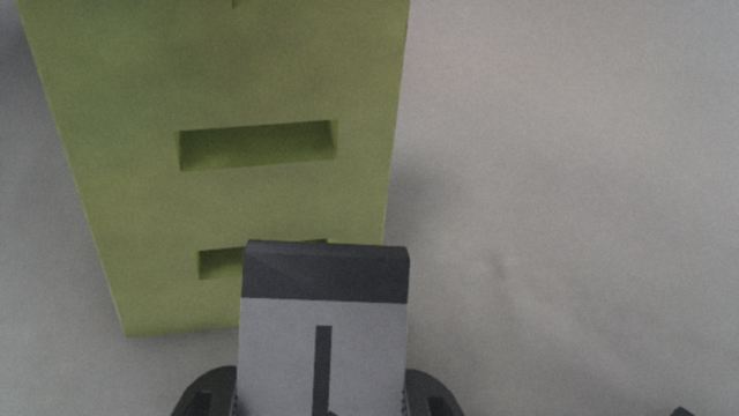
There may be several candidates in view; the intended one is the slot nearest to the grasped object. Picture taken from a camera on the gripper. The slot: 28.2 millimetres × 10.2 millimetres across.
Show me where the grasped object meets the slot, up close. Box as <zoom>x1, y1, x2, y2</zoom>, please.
<zoom>160, 16, 560, 416</zoom>
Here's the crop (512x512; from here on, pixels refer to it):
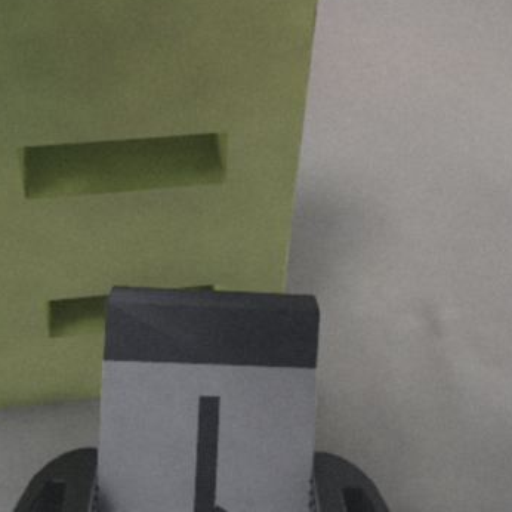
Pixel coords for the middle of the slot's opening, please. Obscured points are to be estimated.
(125, 166)
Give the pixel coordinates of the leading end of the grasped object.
(213, 290)
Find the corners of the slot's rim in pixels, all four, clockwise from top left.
(16, 147), (228, 131), (225, 183), (25, 199)
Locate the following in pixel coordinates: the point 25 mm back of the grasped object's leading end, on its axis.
(204, 491)
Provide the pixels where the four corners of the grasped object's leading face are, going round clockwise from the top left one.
(107, 285), (112, 285), (311, 294), (319, 294)
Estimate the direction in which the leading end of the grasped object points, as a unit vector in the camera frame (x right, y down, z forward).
[0.04, -1.00, 0.04]
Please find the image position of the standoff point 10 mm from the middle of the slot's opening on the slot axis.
(131, 220)
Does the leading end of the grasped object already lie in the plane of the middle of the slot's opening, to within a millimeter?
No
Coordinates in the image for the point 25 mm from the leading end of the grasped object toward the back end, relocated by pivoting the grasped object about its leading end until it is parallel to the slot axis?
(243, 469)
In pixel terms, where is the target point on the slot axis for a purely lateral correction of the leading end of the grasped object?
(140, 298)
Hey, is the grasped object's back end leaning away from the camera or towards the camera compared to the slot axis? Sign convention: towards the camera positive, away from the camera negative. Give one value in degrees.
-37
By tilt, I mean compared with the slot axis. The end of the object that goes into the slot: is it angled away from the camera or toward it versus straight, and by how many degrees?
Toward the camera, 37°
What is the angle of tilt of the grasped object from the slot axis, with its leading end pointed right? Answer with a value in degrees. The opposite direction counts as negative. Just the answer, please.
11
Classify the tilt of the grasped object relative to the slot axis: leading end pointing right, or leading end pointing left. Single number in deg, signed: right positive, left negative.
11
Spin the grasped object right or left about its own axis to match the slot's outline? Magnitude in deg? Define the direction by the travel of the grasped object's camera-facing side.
Right, 1 degree
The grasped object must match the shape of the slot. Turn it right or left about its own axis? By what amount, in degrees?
Right, 1 degree
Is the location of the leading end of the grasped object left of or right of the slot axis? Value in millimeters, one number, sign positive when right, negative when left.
9.1
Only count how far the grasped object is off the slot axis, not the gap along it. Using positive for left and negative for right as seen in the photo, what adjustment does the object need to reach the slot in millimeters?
+9.1 mm
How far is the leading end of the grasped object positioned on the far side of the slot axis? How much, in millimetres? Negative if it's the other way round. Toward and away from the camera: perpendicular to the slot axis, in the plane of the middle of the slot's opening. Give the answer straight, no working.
0.5
